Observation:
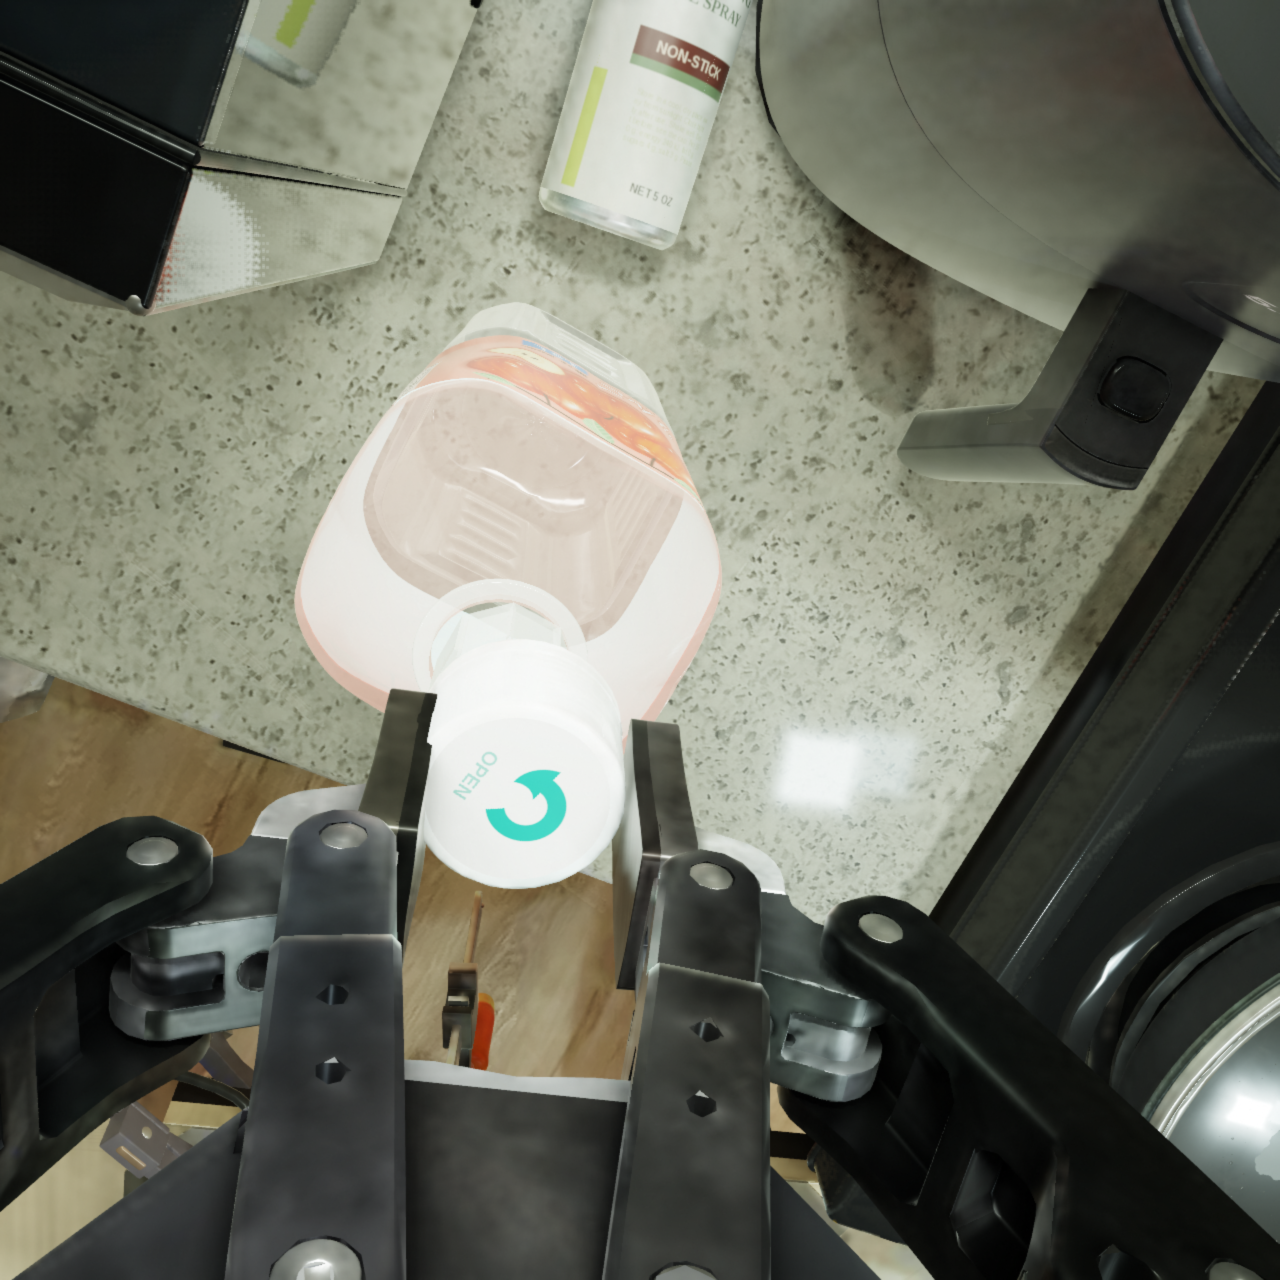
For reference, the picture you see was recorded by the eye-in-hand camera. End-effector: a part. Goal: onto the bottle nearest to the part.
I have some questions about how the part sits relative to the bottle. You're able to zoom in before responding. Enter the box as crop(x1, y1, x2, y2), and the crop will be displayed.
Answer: crop(300, 500, 640, 840)
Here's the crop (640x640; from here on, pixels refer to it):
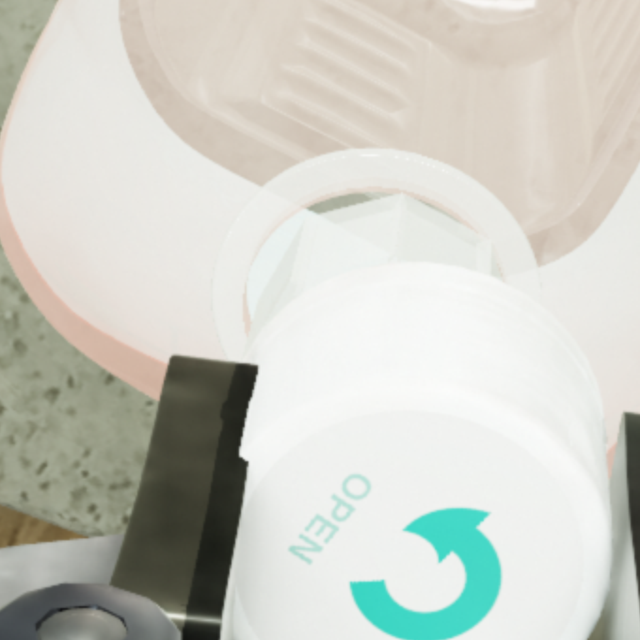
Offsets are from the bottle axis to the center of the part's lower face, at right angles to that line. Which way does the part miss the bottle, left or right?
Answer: right
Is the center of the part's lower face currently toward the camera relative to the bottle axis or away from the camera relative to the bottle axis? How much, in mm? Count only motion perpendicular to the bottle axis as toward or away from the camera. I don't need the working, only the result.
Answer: toward, 3.9 mm
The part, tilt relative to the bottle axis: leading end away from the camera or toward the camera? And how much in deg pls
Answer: toward, 1°
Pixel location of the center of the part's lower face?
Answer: (418, 430)
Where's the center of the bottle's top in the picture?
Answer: (380, 385)
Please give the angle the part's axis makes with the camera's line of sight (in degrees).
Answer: 25°
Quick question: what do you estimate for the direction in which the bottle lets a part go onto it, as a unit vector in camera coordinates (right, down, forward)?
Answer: [-0.06, -0.34, 0.94]
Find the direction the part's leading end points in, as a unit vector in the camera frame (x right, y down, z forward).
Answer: [-0.06, -0.36, 0.93]
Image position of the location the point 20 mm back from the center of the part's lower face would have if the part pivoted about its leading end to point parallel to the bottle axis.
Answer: (409, 542)
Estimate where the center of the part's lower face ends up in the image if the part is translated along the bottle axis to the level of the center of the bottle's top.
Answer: (424, 350)
